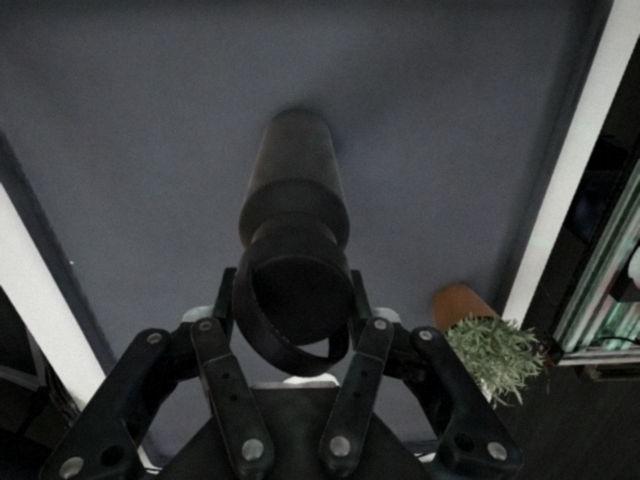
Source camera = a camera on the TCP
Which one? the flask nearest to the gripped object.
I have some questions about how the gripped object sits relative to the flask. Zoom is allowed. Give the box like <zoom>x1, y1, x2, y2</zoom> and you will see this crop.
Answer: <zoom>200, 160, 430, 390</zoom>
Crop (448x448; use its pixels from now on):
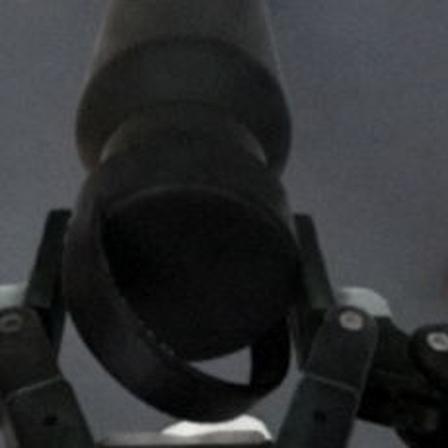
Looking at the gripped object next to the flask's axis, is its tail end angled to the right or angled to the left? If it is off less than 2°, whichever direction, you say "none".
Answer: none
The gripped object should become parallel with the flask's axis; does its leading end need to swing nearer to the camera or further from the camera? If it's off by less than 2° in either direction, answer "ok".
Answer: ok
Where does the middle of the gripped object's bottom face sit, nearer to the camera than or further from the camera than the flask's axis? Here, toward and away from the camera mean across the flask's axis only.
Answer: nearer
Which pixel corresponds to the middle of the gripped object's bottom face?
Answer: [183, 225]
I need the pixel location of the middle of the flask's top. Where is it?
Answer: [182, 206]
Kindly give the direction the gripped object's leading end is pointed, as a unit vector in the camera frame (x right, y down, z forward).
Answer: [-0.06, -0.54, 0.84]
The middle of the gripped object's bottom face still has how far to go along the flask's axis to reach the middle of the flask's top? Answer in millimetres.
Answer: 13.3 mm
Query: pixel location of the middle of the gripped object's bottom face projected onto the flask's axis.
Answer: [182, 235]
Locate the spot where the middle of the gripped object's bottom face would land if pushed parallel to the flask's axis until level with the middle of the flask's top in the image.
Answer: [183, 197]
